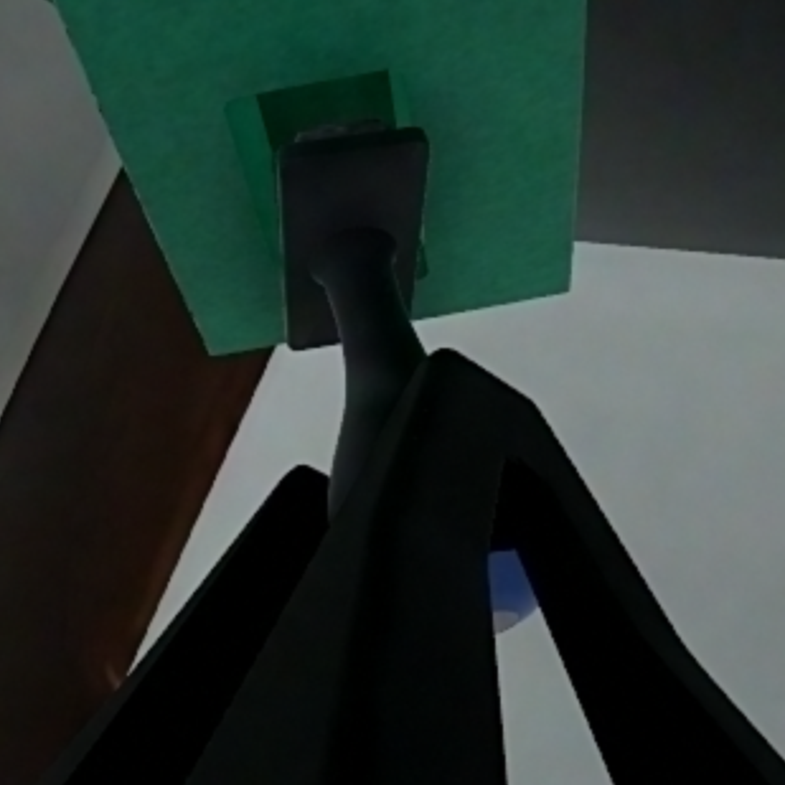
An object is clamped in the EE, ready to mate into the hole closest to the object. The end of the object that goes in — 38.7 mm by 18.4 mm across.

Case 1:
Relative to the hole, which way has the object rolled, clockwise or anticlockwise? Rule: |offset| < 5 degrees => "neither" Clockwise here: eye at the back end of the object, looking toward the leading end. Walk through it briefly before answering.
Across its leading end, its midline runs from (294, 219) to (383, 206)
Matched to the hole, that would run from (295, 224) to (382, 201)
So it's rolled about 9° clockwise
So: Clockwise
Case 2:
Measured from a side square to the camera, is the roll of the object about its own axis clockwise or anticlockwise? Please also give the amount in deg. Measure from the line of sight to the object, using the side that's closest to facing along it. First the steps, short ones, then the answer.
Across its leading end, its midline runs from (294, 219) to (383, 206)
Square to the camera, that would run from (296, 225) to (382, 199)
So it's rolled about 12° clockwise
So: Clockwise, 12 degrees
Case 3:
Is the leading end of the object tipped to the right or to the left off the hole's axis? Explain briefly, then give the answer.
Leading end at (339, 212)
30 mm back along its center line: (394, 393)
If it were straight, that would be at (366, 399)
The difference has a component of 28.5 px to the right
At about 8.48 px/mm, that's 28.5 / 8.48 = 3.4 mm
Its back end leans asin(3.4 / 30) = 7° that way, so its leading end points to the left
So: Left
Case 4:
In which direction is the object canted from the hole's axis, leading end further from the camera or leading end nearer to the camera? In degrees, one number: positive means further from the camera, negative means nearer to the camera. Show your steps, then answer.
If it were straight, the object would be seen about 48° from end-on
It's seen about 48° from end-on
Its back end leans 48 - 48 = 0°
So: 0
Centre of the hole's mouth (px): (337, 199)
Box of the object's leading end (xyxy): [292, 113, 389, 296]
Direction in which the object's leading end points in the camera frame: [-0.23, -0.73, 0.65]
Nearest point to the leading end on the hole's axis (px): (338, 211)
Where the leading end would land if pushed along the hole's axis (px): (337, 200)
